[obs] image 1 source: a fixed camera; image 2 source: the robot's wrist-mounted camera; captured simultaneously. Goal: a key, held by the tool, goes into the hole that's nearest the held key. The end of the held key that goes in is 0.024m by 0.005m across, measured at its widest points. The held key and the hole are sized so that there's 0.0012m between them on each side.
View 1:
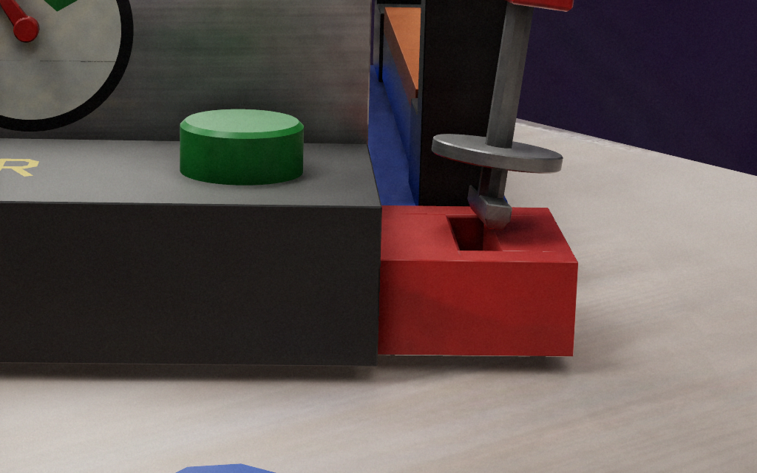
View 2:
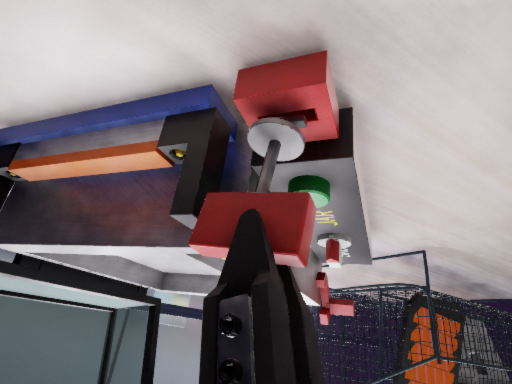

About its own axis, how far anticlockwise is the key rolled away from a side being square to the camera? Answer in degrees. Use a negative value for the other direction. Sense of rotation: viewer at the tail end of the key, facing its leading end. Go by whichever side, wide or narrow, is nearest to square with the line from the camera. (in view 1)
10
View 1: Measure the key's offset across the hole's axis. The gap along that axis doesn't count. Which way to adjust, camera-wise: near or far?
Near.
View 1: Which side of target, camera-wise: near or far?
Far.
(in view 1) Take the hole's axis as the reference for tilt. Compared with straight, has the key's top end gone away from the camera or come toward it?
Away
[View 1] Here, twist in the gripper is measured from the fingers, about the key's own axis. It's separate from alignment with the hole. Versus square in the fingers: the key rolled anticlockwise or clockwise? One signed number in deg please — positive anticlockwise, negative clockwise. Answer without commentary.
-6
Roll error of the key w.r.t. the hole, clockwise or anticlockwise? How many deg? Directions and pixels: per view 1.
2° anticlockwise
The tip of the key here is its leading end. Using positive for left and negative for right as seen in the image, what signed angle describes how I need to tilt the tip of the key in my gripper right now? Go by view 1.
-6°
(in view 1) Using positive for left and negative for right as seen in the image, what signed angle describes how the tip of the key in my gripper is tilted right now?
6°
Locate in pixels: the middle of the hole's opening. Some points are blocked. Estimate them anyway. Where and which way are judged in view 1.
x=473, y=232
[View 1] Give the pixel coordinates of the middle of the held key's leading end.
x=486, y=219
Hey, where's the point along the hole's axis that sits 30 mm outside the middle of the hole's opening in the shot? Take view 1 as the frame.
x=479, y=83
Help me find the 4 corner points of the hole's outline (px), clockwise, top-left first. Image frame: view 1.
x=447, y=214, x=485, y=215, x=500, y=250, x=460, y=249
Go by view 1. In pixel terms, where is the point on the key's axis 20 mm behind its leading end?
x=502, y=121
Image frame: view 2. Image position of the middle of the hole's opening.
x=287, y=118
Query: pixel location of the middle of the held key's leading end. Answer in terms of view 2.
x=282, y=119
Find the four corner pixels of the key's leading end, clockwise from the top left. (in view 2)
x=257, y=118, x=305, y=112, x=307, y=119, x=261, y=124
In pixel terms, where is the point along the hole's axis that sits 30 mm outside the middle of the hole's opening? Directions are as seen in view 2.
x=282, y=173
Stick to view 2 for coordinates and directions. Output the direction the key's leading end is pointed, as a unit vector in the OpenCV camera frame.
[0.24, -0.84, 0.49]
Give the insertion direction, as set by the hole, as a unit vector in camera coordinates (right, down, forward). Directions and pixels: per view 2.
[0.12, -0.90, 0.42]
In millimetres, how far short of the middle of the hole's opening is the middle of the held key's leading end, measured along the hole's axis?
2.1 mm
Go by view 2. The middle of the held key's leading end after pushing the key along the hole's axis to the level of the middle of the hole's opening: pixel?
x=282, y=115
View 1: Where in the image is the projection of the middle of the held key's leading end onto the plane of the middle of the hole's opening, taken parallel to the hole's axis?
x=486, y=230
